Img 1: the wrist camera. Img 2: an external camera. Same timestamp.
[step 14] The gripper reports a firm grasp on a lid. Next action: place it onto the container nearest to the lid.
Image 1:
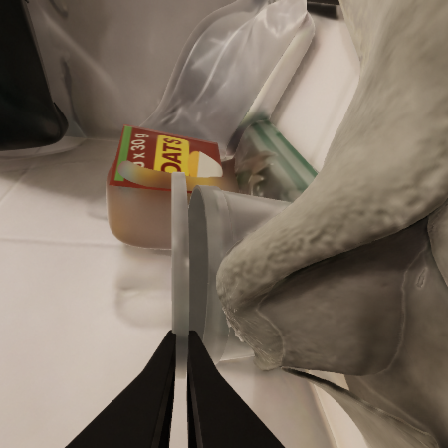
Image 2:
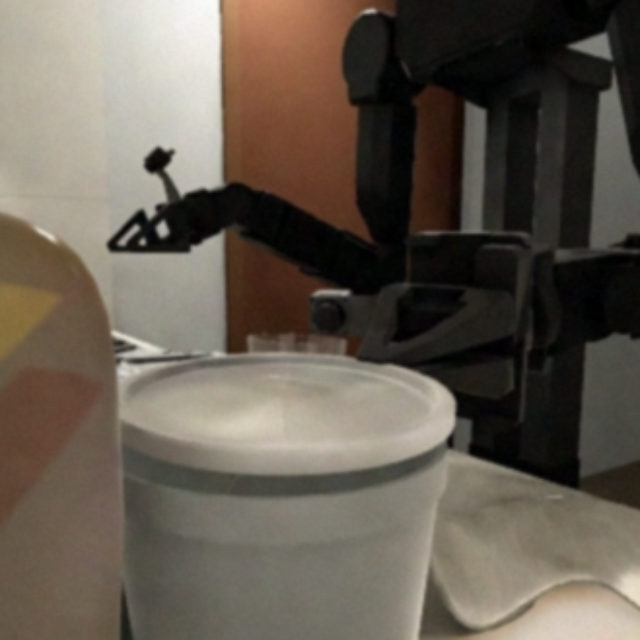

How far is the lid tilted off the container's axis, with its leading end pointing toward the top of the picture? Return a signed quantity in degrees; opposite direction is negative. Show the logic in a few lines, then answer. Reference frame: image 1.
Leading end at (182, 273)
10 mm back along its center line: (166, 273)
If it were straight, that would be at (166, 273)
The difference has a component of 0.4 px toward the bottom of the picture
At about 1.64 px/mm, that's 0.4 / 1.64 = 0.2 mm
Its tail end leans asin(0.2 / 10) = 1° that way, so its leading end points toward the top of the picture
Final answer: 1
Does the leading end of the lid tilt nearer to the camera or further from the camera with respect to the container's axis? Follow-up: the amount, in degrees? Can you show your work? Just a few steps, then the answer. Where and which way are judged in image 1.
If it were straight, the lid would be seen about 84° from end-on
It's seen about 87° from end-on
Its tail end leans 87 - 84 = 3° further from the camera, so its leading end points nearer to the camera
Final answer: 3 degrees nearer
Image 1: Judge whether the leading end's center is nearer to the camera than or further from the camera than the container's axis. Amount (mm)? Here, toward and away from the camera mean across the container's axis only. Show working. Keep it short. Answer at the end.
Image 1: leading end at (182, 273), container at (191, 273)
Image 2: leading end at (280, 405), container at (274, 432)
Let g be the gap along the axis, d the offset away from image 1's camera, and s the offset downward in image 1
s ≈ 0.2 mm
In image 1 it looks 5.4 mm out along the axis: 0.99 g + 0.14 d = 5.4
In image 2 it looks 9.5 mm out along the axis: 0.96 g - 0.28 d - 0.06 s = 9.5
Solving: g = 6.9 mm, d = -10.3 mm
Final answer: 10.3 mm nearer
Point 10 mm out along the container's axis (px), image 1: (176, 273)
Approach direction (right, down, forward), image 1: [0.99, 0.03, 0.14]
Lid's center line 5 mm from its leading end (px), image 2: (280, 392)
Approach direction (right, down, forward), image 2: [0.01, 0.99, 0.14]
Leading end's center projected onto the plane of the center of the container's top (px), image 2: (280, 424)
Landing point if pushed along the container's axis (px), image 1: (193, 273)
